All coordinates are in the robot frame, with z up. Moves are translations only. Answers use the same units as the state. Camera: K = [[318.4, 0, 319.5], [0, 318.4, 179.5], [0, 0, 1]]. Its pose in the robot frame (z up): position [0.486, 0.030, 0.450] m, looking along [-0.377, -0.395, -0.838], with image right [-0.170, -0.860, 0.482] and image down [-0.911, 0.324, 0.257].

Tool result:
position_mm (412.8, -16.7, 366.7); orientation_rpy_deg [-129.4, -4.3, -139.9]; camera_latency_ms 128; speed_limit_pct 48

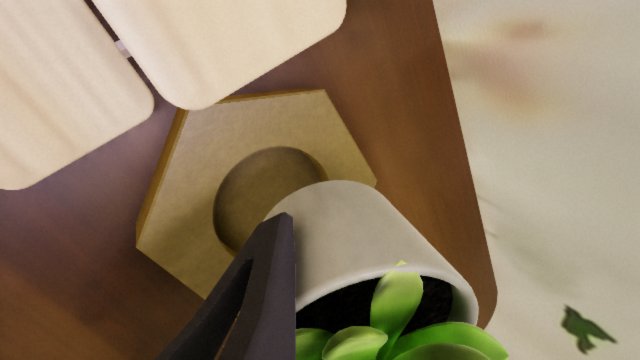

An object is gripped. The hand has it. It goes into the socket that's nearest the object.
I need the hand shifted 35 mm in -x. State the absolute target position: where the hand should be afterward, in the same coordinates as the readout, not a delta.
(377.8, -16.7, 366.7)
